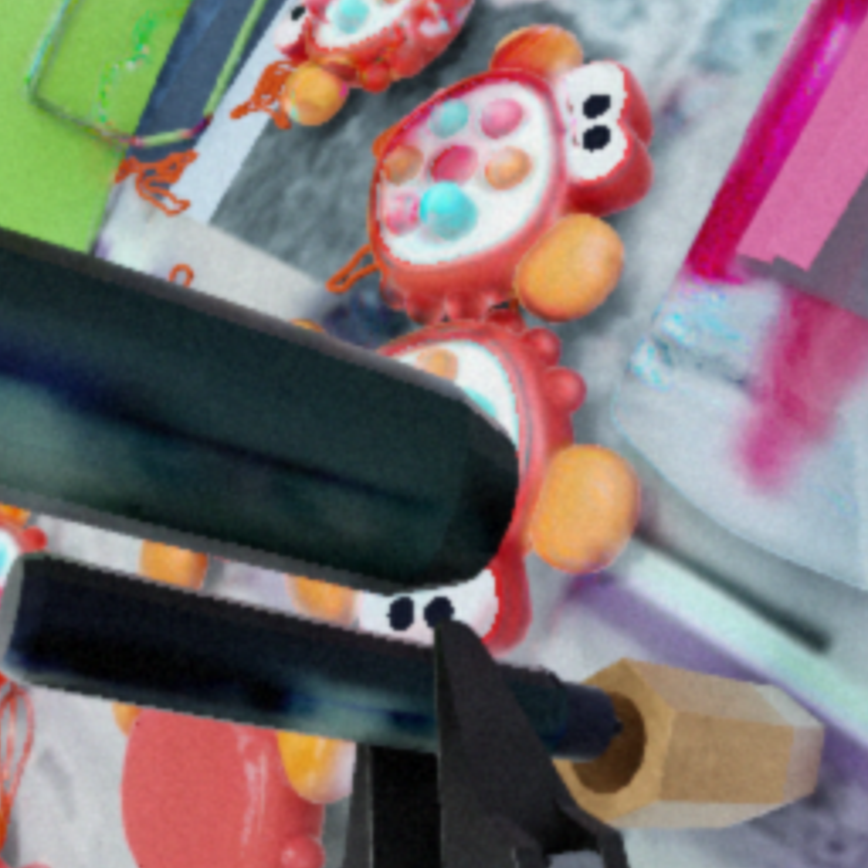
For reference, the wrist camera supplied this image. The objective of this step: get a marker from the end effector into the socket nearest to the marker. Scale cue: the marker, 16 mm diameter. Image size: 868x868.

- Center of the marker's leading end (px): (620, 728)
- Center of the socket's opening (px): (606, 742)
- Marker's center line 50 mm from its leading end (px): (381, 689)
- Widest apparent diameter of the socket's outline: 104 px
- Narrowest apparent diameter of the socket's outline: 76 px
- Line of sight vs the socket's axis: 43°
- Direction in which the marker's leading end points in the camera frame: [0.77, 0.25, 0.59]
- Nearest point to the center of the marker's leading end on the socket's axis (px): (598, 742)
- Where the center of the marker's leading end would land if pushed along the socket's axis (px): (627, 729)

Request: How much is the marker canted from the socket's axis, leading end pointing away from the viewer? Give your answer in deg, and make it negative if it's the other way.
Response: 1

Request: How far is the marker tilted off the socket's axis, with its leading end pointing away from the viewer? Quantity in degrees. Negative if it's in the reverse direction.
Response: 1

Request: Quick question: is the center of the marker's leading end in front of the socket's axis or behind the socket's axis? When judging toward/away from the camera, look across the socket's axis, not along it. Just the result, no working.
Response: In front

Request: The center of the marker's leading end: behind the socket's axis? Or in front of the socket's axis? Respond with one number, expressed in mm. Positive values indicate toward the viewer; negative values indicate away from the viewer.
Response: 4.6

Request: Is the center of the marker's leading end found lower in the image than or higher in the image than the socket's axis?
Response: Higher

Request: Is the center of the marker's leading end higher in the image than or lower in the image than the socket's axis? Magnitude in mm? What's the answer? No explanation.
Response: Higher, 2.8 mm

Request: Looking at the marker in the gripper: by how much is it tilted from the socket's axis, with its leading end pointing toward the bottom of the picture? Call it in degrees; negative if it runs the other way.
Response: 1
